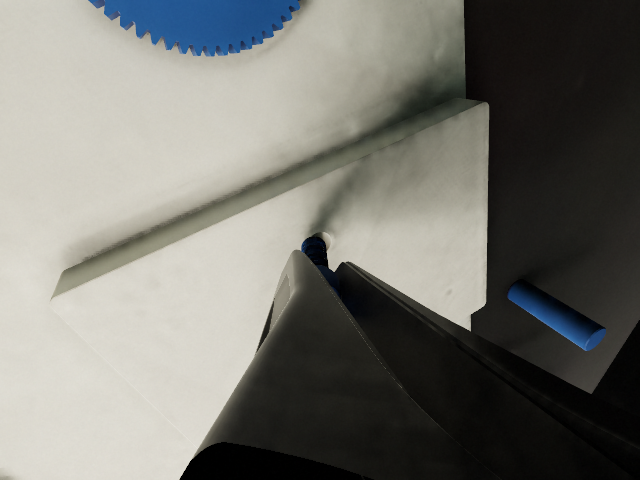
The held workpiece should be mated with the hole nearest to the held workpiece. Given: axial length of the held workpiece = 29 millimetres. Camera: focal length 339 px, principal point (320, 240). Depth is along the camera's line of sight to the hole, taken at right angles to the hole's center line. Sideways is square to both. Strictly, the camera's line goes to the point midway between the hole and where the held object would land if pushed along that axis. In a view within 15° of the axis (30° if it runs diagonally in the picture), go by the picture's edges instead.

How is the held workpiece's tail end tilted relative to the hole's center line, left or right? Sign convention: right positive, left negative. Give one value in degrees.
-18
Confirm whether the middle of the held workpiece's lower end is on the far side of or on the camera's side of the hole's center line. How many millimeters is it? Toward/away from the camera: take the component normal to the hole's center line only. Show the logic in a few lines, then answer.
Leading end at (313, 246), hole at (319, 244)
Gap along the axis ≈ 3.7 mm
Pushed straight in, it lands at (309, 241)
Its miss has a component of 8.6 px towards the camera
Scale that way ≈ 2.38 px/mm
Offset = 8.6 / 2.38 = 3.6 mm
=> 3.6 mm to the camera's side
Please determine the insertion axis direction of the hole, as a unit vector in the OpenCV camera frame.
[-0.40, -0.43, 0.80]
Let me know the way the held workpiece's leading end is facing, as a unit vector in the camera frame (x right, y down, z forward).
[-0.05, -0.48, 0.87]
